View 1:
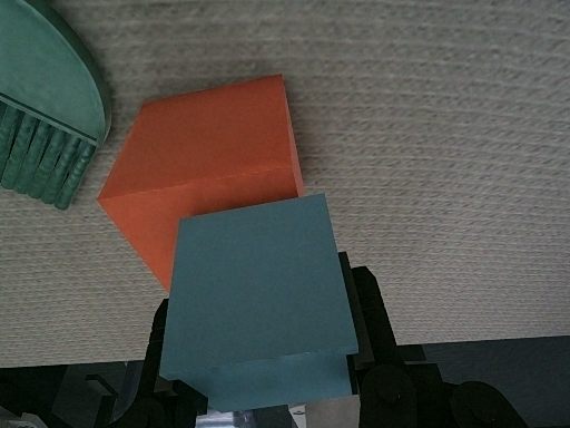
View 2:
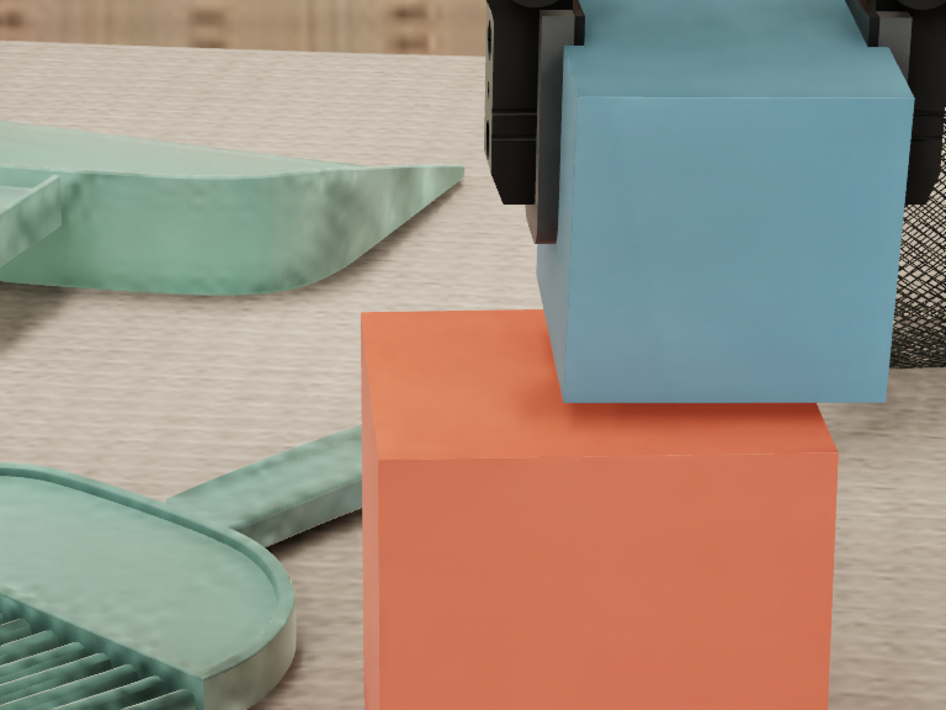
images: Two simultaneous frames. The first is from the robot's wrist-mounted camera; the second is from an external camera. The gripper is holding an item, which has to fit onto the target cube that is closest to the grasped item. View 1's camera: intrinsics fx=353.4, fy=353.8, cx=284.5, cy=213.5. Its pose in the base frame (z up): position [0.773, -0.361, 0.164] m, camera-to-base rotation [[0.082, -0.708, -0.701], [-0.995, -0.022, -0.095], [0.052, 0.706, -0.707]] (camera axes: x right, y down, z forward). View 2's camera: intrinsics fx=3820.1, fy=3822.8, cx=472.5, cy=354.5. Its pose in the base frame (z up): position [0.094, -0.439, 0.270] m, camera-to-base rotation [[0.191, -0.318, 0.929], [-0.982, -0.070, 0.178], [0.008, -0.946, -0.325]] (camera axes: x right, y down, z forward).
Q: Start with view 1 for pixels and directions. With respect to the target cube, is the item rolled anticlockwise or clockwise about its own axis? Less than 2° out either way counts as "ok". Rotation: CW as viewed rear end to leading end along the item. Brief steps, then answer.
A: Across its leading end, its midline runs from [204, 258] to [330, 236]
Matched to the target cube, that would run from [204, 257] to [330, 236]
So it's rolled about 0°
=> ok
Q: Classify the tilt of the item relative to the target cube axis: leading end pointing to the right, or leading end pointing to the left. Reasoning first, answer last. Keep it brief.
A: Leading end at [266, 247]
50 mm back along its center line: [275, 385]
If it were straight, that would be at [269, 381]
The difference has a component of 7.3 px to the right
At about 3.41 px/mm, that's 7.3 / 3.41 = 2.1 mm
Its rear end leans asin(2.1 / 50) = 2° that way, so its leading end points to the left
=> left
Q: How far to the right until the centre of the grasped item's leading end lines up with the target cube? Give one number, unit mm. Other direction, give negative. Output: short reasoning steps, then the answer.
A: Leading end at [266, 247], target cube at [222, 246]
Gap along the axis ≈ 5.7 mm
Pushed straight on, it lands at [266, 236]
Its miss has a component of 43.8 px to the right
Scale that way ≈ 2.49 px/mm
Offset = 43.8 / 2.49 = 17.6 mm
=> -17.6
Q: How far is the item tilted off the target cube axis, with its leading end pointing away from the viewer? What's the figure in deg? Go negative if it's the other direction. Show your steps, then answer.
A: Leading end at [266, 247]
50 mm back along its center line: [275, 385]
If it were straight, that would be at [269, 381]
The difference has a component of 5.3 px away from the viewer
At about 1.3 px/mm, that's 5.3 / 1.3 = 4.1 mm
Its rear end leans asin(4.1 / 50) = 5° that way, so its leading end points toward the viewer
=> -5
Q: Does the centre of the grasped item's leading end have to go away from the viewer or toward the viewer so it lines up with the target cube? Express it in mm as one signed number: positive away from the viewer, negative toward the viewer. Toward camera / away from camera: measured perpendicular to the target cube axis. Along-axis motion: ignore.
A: 7.3
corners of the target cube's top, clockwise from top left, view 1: [94, 199], [293, 164], [316, 281], [174, 302]
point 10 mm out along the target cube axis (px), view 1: [220, 266]
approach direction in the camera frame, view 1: [-0.05, -0.71, 0.71]
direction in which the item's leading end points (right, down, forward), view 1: [-0.09, -0.76, 0.64]
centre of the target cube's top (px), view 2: [587, 376]
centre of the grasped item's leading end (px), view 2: [705, 336]
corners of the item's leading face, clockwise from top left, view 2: [535, 274], [834, 275], [886, 403], [563, 403]
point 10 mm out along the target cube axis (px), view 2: [588, 317]
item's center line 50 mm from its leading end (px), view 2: [723, 39]
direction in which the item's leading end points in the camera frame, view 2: [-0.03, 0.91, 0.41]
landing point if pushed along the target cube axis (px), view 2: [704, 370]
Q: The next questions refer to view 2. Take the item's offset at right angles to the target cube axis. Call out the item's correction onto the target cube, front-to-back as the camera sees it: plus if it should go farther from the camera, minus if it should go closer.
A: -4.3 mm
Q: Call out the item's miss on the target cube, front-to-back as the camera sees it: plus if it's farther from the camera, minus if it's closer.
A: +4.3 mm
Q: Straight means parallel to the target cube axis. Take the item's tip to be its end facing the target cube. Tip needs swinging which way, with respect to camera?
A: Toward the camera.
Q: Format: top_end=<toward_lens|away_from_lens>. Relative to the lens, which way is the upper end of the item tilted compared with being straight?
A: top_end=toward_lens
